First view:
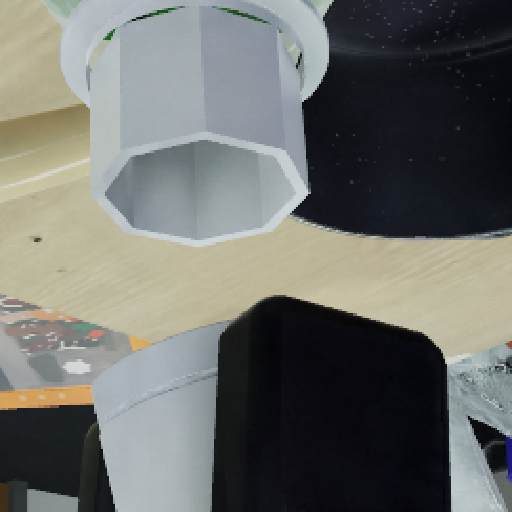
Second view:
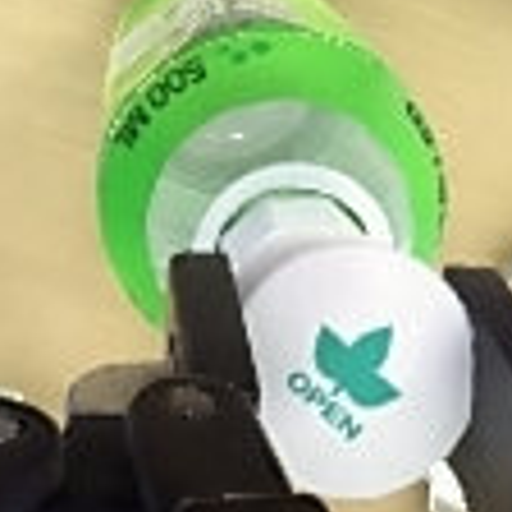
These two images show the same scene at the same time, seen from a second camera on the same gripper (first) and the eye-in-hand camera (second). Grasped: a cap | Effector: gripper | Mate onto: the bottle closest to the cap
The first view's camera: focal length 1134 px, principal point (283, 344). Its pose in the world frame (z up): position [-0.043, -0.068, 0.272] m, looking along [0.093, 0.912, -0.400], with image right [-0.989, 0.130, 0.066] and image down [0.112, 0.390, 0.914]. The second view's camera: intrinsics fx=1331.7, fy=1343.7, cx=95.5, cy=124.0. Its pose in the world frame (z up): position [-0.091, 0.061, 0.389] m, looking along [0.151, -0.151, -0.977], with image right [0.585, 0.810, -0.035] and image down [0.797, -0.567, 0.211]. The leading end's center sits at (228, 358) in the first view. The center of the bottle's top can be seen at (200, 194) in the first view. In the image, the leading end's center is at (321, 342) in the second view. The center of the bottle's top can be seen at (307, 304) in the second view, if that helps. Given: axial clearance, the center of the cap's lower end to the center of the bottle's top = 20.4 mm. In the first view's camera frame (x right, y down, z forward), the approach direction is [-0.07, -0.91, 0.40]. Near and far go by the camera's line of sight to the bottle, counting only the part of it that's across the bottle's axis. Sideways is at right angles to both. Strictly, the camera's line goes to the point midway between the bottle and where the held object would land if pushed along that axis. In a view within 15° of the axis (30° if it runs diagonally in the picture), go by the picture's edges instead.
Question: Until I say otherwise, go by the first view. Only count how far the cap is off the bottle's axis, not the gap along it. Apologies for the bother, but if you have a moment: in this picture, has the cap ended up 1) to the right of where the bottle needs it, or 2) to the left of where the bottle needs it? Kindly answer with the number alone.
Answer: 1
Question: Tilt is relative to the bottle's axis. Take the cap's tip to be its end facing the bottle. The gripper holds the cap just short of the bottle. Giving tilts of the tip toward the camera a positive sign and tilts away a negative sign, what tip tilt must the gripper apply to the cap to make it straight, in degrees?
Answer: -7.9°
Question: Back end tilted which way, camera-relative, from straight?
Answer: Away from the camera.
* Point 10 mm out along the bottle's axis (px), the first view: (204, 271)
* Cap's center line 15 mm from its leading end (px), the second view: (343, 361)
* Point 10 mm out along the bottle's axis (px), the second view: (315, 329)
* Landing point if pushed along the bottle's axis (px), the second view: (303, 290)
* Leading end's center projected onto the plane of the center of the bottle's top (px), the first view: (220, 195)
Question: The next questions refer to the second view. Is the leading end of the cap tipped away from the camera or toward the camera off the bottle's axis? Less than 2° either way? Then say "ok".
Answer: Away
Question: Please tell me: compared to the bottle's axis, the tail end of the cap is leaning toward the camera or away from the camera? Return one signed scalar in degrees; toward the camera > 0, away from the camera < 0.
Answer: 11.7
